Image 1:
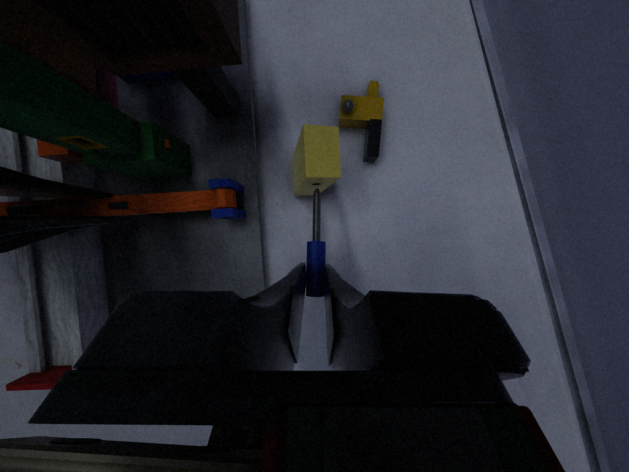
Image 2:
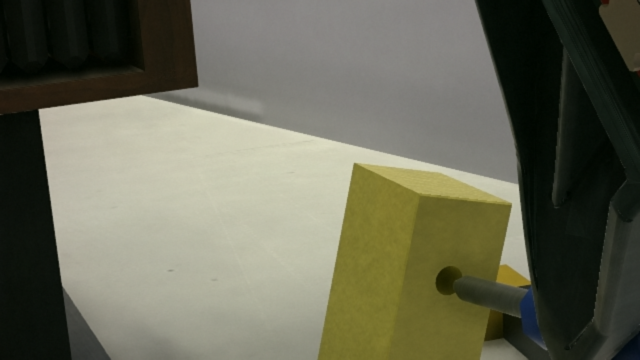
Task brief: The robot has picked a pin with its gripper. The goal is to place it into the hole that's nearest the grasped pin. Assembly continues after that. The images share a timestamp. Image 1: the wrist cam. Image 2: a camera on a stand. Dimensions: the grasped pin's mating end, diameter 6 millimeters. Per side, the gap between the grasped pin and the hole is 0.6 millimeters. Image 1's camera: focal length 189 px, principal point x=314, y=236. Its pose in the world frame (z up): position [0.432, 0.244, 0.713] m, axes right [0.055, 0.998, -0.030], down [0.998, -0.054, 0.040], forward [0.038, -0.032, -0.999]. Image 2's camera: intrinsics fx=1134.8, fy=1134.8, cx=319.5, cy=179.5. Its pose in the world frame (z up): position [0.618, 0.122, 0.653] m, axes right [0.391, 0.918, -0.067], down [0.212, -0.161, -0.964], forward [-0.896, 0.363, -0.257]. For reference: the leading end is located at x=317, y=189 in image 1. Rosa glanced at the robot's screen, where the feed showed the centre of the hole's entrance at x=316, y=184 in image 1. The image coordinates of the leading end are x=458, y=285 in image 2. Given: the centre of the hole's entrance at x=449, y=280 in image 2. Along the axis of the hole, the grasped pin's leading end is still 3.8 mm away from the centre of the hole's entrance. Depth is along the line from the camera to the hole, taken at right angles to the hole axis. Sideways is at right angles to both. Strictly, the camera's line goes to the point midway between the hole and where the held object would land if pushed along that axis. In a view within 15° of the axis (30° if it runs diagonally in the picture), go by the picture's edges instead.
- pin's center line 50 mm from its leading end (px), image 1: x=316, y=250
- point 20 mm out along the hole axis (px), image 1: x=317, y=209
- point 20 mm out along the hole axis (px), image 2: x=493, y=307
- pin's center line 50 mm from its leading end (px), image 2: x=570, y=316
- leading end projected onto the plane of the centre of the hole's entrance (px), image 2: x=449, y=281
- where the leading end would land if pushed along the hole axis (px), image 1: x=316, y=184
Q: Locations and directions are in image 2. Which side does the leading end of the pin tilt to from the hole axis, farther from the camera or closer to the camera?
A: farther
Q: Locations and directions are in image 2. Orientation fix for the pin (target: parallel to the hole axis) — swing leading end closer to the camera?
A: yes
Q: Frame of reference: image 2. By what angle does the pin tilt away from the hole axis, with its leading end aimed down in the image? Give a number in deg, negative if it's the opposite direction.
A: 7
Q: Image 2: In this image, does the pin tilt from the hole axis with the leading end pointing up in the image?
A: no
